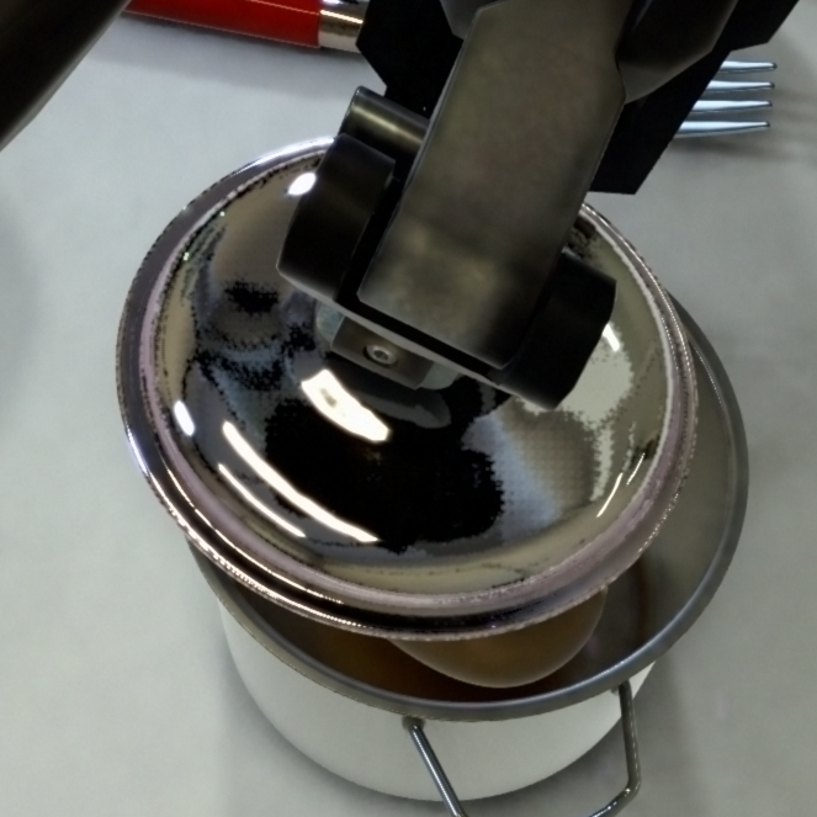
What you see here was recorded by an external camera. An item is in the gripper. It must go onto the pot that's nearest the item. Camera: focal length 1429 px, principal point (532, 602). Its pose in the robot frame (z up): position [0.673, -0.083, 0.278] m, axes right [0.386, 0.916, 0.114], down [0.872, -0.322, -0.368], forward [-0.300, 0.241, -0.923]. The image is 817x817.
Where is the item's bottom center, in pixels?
(417, 369)
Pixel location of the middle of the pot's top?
(465, 443)
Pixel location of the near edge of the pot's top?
(436, 721)
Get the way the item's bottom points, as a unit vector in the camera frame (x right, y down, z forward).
[-0.20, 0.38, 0.90]
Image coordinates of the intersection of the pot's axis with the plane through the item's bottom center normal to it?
(468, 425)
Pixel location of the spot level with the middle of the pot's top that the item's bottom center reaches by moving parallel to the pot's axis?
(416, 388)
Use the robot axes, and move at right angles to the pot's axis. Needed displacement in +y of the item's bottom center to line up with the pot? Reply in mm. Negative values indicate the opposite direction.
+4
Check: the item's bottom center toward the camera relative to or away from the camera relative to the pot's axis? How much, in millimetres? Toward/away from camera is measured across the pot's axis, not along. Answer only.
9 mm away
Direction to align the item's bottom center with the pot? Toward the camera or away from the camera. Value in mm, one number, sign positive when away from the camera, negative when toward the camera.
-9
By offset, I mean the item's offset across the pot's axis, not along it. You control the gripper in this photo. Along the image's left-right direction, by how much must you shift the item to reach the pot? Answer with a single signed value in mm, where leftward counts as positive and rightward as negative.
-9 mm
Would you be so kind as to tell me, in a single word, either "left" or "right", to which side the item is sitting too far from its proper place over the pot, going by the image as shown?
left
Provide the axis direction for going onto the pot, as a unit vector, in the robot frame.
[0.00, 0.00, -1.00]
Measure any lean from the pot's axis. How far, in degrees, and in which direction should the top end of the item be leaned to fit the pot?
5° to the left
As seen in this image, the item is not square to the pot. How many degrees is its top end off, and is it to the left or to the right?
5 degrees, to the right
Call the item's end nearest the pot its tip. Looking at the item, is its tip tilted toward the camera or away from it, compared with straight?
toward
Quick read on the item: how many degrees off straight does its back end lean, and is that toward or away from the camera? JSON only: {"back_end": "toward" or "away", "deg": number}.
{"back_end": "away", "deg": 2}
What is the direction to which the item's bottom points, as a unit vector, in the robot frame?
[-0.01, -0.09, -1.00]
